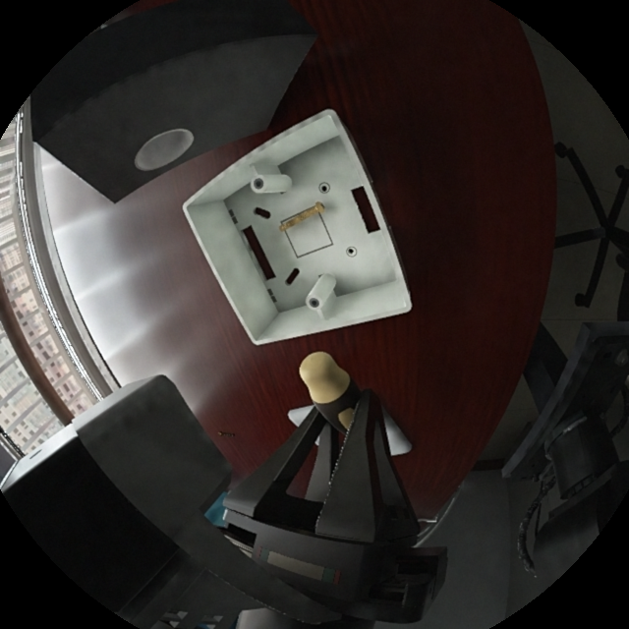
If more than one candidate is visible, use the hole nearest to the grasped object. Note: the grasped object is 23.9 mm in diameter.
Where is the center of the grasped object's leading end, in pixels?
(310, 358)
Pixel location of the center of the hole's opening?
(164, 150)
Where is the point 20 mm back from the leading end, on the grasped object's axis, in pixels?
(330, 386)
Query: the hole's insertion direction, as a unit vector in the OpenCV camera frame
[-0.44, -0.83, -0.33]
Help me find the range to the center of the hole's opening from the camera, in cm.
11.8 cm
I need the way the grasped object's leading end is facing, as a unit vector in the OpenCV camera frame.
[-0.48, -0.79, -0.38]
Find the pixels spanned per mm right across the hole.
2.4
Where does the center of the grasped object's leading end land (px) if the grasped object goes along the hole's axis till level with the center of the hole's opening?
(189, 135)
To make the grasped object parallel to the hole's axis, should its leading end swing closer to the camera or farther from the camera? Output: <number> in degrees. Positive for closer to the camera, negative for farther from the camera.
-2.9
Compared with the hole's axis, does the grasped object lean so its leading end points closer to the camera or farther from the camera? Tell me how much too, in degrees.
2.9° closer
